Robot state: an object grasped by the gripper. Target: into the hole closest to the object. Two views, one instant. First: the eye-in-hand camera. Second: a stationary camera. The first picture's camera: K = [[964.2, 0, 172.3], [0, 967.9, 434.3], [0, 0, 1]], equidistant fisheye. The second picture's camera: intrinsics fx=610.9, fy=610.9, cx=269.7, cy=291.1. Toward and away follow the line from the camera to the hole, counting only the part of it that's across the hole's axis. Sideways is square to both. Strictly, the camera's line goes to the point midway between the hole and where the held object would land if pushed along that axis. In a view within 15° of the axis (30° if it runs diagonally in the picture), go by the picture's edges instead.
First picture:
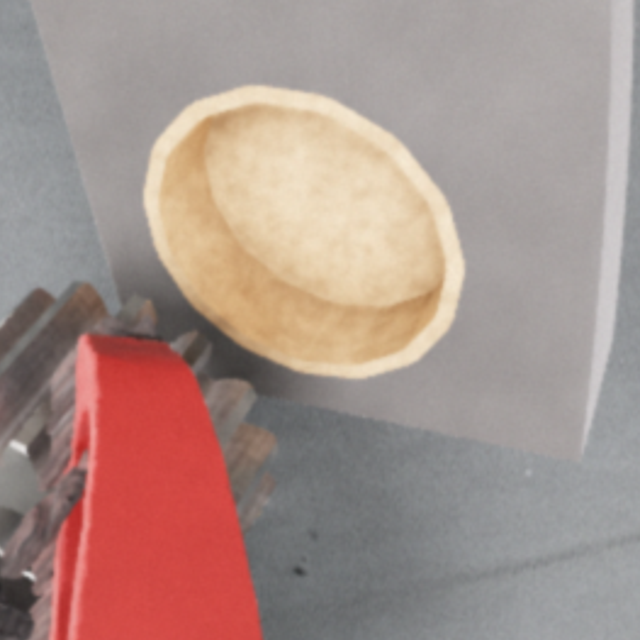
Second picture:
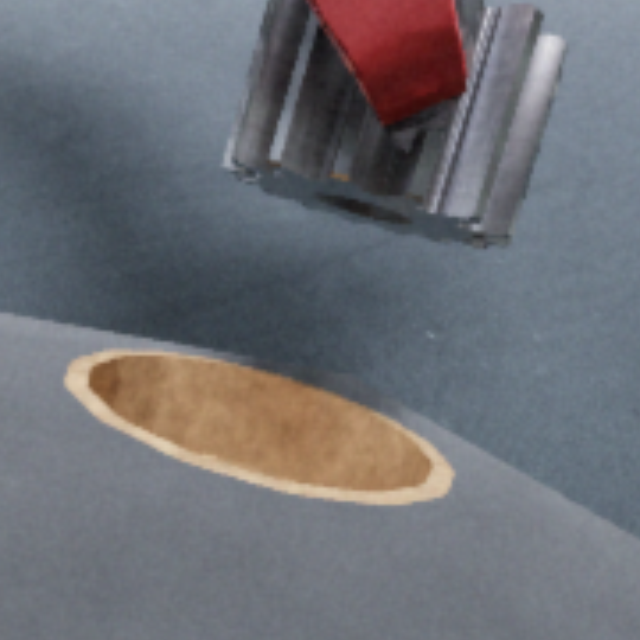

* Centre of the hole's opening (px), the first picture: [295, 244]
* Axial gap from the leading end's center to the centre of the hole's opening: 29 mm
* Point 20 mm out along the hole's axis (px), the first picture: [235, 328]
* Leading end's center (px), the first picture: [137, 407]
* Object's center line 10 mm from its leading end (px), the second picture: [381, 142]
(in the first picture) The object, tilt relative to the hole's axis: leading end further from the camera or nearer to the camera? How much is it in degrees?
Nearer, 2°
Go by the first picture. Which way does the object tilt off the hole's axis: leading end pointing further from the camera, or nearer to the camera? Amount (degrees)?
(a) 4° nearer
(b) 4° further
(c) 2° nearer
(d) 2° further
c
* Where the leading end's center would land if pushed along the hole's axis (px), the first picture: [231, 281]
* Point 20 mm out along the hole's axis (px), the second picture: [303, 259]
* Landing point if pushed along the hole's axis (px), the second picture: [308, 398]
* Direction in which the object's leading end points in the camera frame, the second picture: [-0.28, 0.96, 0.04]
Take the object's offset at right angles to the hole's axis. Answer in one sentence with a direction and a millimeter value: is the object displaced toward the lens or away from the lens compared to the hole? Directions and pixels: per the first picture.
It is displaced 14 mm away from the lens.
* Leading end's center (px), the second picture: [361, 209]
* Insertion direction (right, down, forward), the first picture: [0.47, -0.67, 0.57]
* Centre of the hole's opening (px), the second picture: [261, 409]
